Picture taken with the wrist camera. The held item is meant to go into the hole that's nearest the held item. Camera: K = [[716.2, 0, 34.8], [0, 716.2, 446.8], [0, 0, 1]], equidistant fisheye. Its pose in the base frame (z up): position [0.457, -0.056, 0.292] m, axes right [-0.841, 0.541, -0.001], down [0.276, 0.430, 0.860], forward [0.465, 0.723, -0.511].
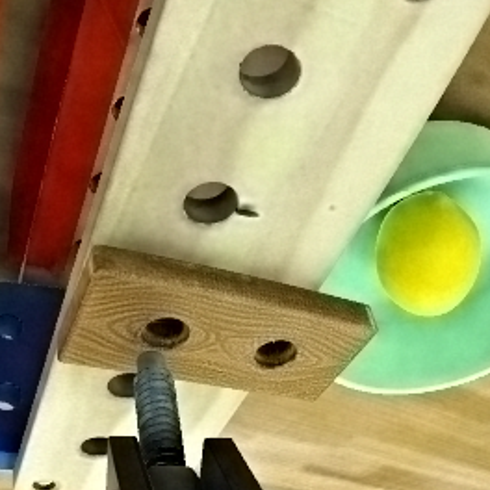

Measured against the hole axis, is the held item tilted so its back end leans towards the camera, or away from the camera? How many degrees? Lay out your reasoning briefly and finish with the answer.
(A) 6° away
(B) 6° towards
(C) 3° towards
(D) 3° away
Leading end at [150, 360]
30 mm back along its center line: [161, 445]
If it were straight, that would be at [160, 453]
The difference has a component of 6.5 px towards the camera
At about 1.97 px/mm, that's 6.5 / 1.97 = 3.3 mm
Its back end leans asin(3.3 / 30) = 6° that way, so its leading end points away from the camera
Answer: B

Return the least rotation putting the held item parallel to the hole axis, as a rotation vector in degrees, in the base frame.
[-6, 3, 0]

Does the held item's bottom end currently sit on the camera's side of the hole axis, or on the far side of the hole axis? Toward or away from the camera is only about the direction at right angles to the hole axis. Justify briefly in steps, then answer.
Leading end at [150, 360], hole at [165, 334]
Gap along the axis ≈ 6.9 mm
Pushed straight in, it lands at [148, 340]
Its miss has a component of 4.5 px away from the camera
Scale that way ≈ 2.22 px/mm
Offset = 4.5 / 2.22 = 2.0 mm
Answer: far side

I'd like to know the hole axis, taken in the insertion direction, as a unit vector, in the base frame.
[0.00, 0.00, -1.00]

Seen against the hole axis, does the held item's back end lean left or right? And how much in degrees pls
1° right

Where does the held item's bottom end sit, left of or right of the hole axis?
left

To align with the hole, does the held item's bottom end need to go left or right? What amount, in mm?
5.0 mm right

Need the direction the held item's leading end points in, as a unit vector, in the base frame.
[0.05, 0.10, -0.99]
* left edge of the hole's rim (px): [142, 337]
